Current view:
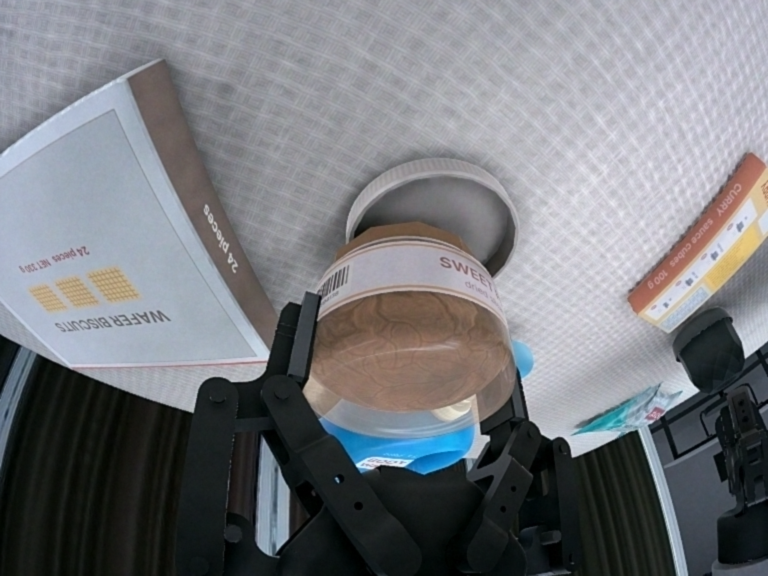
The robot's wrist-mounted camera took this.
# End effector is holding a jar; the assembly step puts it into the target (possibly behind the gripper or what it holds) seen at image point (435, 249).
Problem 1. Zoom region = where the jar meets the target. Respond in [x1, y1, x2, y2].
[190, 110, 630, 550]
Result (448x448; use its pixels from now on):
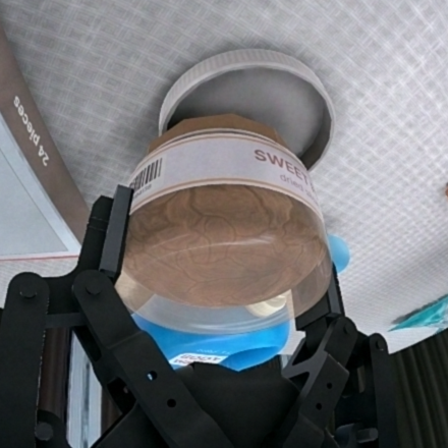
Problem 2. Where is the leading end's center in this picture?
x=218, y=180
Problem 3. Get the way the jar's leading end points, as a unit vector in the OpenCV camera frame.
[0.01, -0.69, 0.72]
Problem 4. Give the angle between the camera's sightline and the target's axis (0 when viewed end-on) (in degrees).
43
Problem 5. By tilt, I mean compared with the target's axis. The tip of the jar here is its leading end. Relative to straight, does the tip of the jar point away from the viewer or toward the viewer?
away
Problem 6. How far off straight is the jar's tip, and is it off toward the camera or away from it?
4°, away from the camera
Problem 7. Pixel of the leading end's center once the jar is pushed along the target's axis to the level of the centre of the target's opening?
x=217, y=171
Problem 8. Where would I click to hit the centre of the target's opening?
x=250, y=141
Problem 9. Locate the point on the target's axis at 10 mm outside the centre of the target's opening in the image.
x=254, y=156
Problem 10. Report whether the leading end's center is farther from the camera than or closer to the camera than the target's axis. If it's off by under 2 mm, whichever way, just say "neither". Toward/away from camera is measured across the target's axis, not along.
farther
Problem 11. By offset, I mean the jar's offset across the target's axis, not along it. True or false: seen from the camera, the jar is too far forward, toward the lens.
False
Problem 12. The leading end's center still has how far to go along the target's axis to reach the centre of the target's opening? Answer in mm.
5.6 mm
